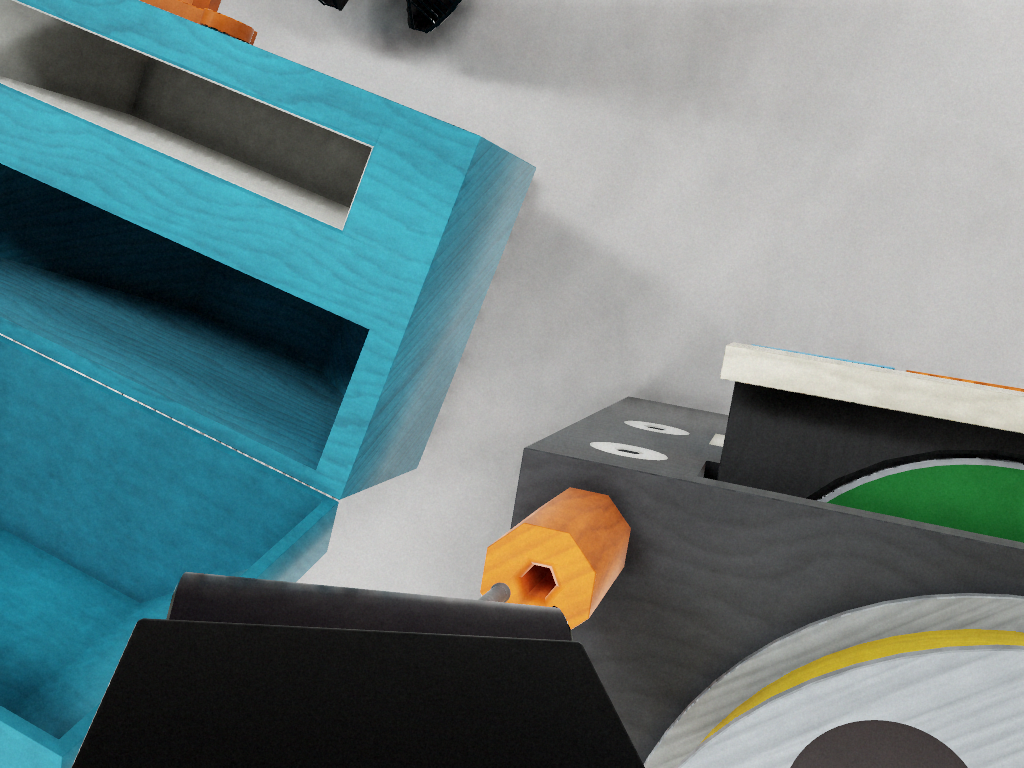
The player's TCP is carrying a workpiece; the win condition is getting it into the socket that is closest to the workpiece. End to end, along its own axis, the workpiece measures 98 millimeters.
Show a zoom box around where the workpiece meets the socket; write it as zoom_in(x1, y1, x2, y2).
zoom_in(460, 470, 630, 640)
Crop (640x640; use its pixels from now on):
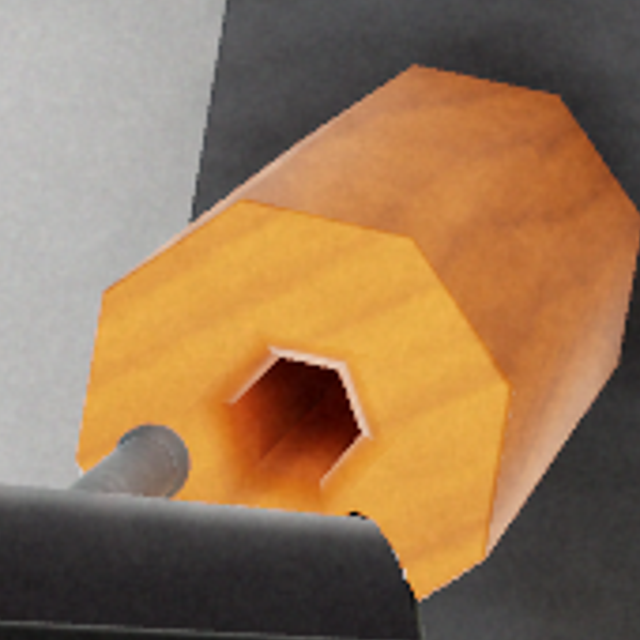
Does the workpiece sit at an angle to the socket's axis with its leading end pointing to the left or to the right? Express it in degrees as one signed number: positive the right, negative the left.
3
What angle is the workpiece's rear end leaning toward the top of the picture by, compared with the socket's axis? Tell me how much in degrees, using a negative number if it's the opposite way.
-1
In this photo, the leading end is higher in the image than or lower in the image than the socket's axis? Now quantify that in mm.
4.4 mm higher
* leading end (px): [163, 453]
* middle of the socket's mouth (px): [289, 425]
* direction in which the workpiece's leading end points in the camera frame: [0.31, -0.08, 0.95]
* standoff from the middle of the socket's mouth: 23.4 mm
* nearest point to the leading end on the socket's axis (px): [170, 549]
